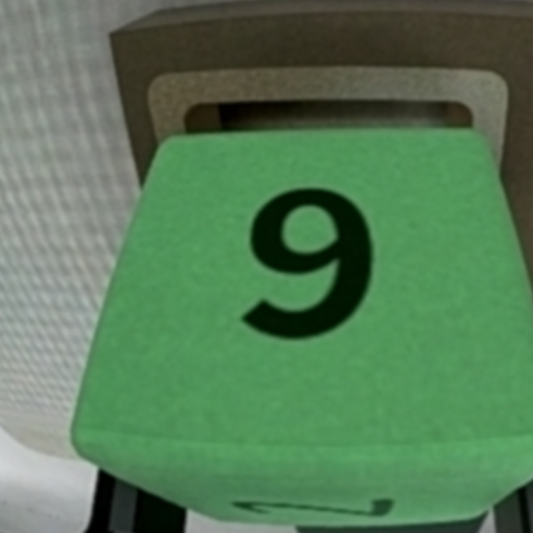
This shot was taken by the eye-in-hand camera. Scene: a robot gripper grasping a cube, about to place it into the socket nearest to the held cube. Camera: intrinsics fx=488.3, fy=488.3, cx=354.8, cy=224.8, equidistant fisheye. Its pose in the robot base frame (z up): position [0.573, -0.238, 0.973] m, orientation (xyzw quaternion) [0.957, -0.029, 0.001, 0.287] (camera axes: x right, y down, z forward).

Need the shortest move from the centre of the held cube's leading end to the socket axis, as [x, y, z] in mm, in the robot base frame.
[-0.3, -5.5, 0.0]
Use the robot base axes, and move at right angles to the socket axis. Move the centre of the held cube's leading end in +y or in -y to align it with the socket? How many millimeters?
-y, 5.5 mm
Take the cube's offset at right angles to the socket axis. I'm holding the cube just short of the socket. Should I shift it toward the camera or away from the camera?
I should shift it away from the camera.
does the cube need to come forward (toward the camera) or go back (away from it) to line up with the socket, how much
back, 5.5 mm
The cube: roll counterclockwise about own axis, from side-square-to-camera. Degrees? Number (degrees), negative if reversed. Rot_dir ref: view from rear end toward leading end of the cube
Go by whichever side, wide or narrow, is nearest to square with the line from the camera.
4.5
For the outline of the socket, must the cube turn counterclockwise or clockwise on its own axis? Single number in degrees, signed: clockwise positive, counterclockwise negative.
1.2
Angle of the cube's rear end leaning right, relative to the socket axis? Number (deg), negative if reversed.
0.7
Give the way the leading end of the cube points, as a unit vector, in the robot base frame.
[0.02, 0.27, -0.96]
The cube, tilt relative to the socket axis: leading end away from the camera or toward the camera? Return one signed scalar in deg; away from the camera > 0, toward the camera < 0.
-15.7
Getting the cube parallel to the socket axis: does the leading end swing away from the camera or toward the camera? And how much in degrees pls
Away, 15.7°
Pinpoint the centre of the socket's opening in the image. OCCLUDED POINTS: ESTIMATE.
[333, 221]
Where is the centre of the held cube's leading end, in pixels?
[332, 229]
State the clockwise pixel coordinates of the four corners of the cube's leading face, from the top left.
[162, 133], [489, 119], [452, 295], [229, 301]
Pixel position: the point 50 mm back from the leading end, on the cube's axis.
[329, 412]
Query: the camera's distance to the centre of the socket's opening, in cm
14.2 cm
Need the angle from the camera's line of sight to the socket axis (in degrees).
33.0°
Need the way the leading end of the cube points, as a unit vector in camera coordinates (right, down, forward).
[-0.02, -0.76, 0.65]
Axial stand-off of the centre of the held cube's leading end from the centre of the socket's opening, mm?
12.0 mm
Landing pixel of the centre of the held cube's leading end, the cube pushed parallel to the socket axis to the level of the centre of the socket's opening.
[333, 205]
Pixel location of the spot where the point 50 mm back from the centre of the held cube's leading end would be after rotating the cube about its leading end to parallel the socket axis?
[327, 379]
